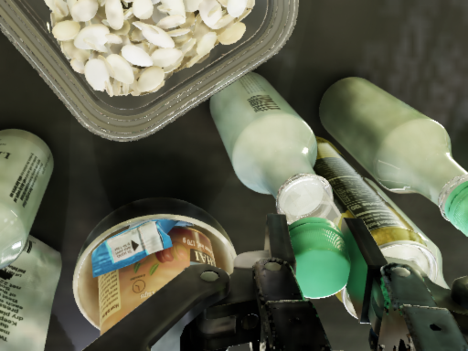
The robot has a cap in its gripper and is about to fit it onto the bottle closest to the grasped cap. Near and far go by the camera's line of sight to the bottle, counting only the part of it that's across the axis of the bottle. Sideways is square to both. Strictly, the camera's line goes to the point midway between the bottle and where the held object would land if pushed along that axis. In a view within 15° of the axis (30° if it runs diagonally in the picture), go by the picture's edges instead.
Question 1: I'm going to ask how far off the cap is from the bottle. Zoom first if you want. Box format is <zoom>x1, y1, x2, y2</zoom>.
<zoom>220, 170, 380, 330</zoom>
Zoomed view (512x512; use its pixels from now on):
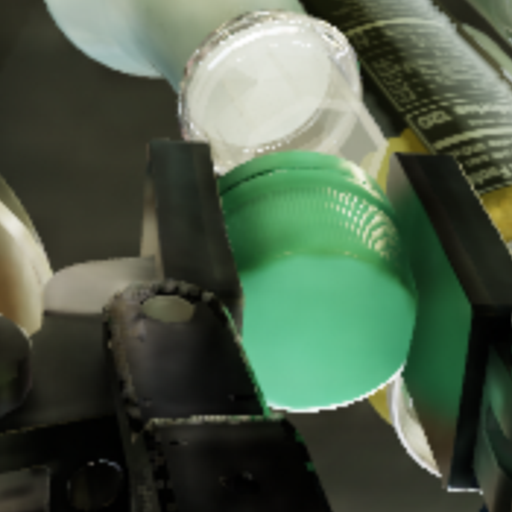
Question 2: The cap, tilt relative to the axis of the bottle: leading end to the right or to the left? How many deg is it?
12° right
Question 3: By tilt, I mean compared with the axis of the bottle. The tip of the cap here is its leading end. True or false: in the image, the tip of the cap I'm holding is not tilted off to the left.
True
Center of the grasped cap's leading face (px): (290, 232)
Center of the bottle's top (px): (311, 164)
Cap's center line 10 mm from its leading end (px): (301, 286)
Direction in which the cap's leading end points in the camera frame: [0.02, -0.50, 0.86]
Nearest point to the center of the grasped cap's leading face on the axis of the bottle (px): (345, 216)
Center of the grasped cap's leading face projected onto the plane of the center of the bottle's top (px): (259, 178)
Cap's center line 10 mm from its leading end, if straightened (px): (319, 282)
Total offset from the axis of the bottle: 7 mm
